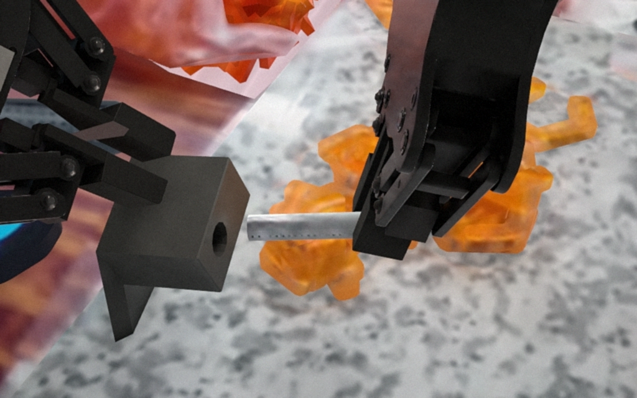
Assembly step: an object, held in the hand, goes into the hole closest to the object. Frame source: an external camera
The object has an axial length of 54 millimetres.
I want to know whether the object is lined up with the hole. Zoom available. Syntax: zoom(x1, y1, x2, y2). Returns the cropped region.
zoom(190, 120, 370, 300)
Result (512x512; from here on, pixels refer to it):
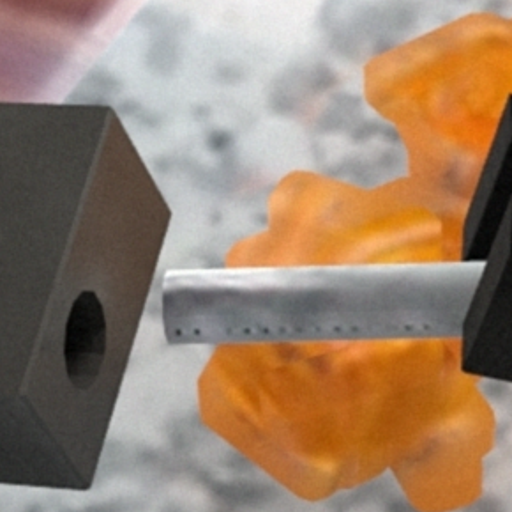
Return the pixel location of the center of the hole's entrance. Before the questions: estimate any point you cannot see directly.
(85, 340)
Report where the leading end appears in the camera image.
(169, 307)
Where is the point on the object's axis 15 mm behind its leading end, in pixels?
(311, 303)
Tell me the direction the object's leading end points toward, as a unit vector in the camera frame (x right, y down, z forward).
[-0.99, 0.03, 0.12]
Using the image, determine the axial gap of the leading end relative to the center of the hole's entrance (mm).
5.3
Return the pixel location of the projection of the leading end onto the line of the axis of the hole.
(132, 343)
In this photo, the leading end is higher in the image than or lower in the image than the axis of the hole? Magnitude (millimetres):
3.9 mm higher
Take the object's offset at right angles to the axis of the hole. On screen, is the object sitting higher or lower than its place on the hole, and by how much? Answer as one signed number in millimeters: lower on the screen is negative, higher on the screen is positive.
+3.9 mm
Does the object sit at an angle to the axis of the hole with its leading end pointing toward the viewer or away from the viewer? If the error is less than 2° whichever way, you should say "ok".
Toward
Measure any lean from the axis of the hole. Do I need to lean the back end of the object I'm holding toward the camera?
Yes.
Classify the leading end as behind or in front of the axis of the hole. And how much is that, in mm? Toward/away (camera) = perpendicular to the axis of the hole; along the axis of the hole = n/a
8.9 mm behind
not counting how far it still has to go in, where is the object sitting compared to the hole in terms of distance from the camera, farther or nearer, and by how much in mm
farther, 8.9 mm
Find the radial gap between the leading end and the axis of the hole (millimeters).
9.7
